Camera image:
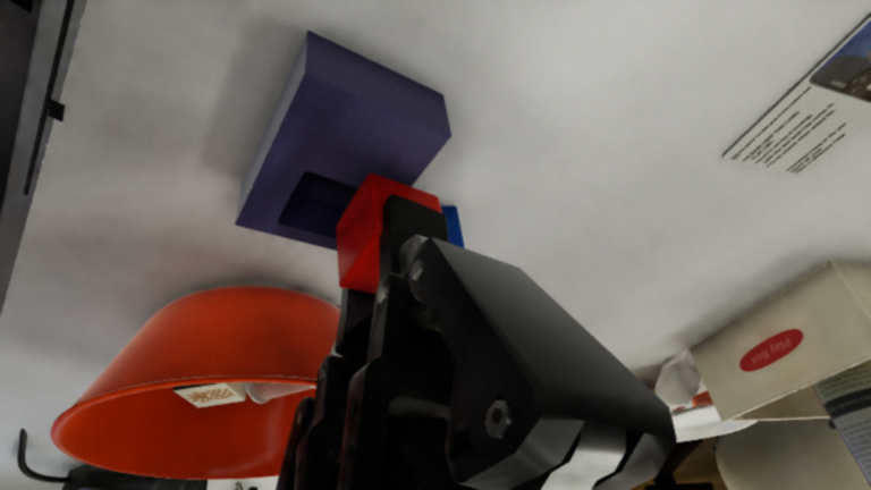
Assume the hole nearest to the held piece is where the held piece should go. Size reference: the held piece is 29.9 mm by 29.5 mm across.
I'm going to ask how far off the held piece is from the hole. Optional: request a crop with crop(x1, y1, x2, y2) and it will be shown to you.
crop(190, 0, 610, 420)
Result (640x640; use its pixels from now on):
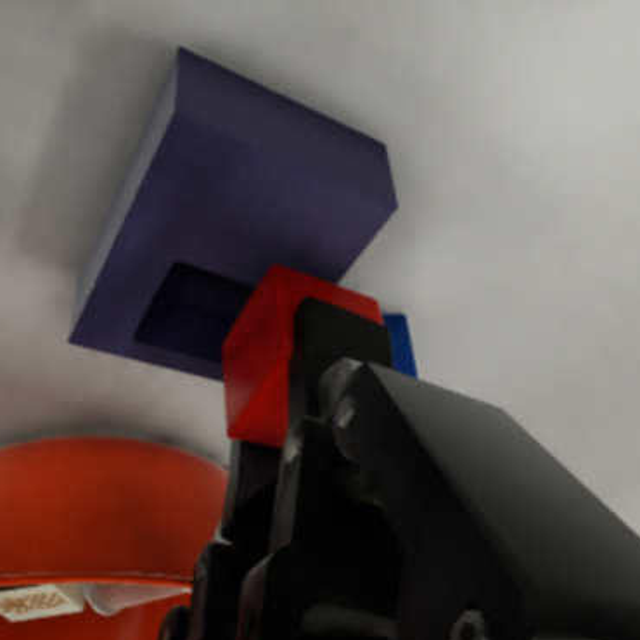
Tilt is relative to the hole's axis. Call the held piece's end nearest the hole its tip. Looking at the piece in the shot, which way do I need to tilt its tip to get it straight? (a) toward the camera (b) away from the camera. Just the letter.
a
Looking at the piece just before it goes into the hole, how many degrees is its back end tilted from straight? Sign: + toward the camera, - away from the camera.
+6°
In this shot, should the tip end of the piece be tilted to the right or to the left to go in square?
It should be tilted to the right.
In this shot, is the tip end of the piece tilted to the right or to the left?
It's tilted to the left.
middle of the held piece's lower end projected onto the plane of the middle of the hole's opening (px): (297, 309)
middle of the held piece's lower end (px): (298, 322)
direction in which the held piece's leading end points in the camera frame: [-0.17, -0.74, 0.66]
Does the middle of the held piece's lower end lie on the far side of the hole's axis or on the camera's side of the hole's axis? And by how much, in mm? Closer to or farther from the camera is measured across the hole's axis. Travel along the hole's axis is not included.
camera's side, 3.8 mm
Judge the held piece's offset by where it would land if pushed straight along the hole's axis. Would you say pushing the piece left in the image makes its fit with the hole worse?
No
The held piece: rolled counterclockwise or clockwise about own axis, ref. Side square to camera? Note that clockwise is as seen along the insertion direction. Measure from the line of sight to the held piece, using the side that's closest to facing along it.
clockwise
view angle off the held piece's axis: 44 degrees
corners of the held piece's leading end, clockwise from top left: (271, 259), (379, 298), (320, 374), (218, 345)
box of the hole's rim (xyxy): [129, 259, 296, 369]
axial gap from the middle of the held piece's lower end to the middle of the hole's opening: 4.3 mm
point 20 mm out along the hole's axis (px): (210, 384)
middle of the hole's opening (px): (211, 320)
